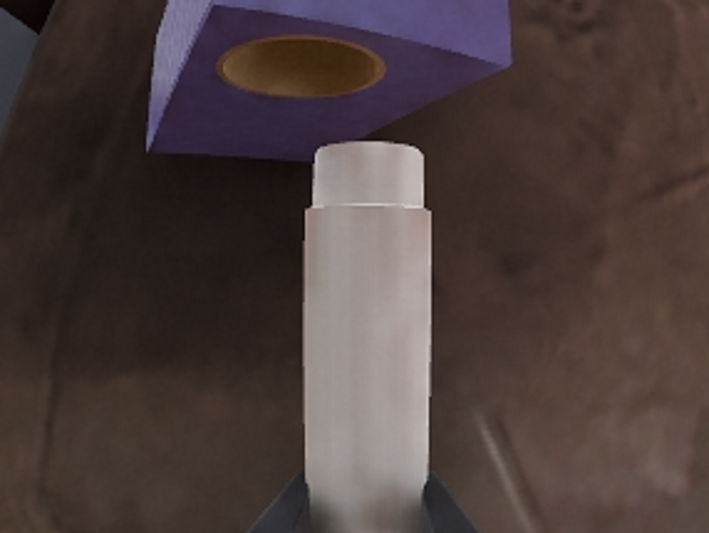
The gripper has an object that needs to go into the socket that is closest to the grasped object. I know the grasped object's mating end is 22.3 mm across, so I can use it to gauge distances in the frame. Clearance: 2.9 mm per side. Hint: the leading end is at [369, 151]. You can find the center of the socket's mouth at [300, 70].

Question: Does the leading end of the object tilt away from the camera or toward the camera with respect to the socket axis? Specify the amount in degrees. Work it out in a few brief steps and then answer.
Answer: If it were straight, the object would be seen about 76° from end-on
It's seen about 80° from end-on
Its tail end leans 80 - 76 = 4° away from the camera, so its leading end points toward the camera
Final answer: 4° toward
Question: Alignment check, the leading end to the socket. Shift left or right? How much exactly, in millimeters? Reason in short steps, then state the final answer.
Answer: Leading end at [369, 151], socket at [300, 70]
Gap along the axis ≈ 15.7 mm
Pushed straight in, it lands at [369, 70]
Its miss has a component of 69.1 px right
Scale that way ≈ 5.54 px/mm
Offset = 69.1 / 5.54 = 12.5 mm
Final answer: 12.5 mm left
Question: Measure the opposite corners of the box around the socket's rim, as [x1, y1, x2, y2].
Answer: [223, 38, 377, 95]
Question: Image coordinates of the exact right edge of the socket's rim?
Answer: [378, 71]
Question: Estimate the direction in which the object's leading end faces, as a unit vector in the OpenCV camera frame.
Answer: [0.01, -0.99, -0.15]
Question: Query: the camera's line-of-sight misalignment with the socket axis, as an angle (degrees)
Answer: 68
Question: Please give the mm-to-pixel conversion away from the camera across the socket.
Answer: 2.0
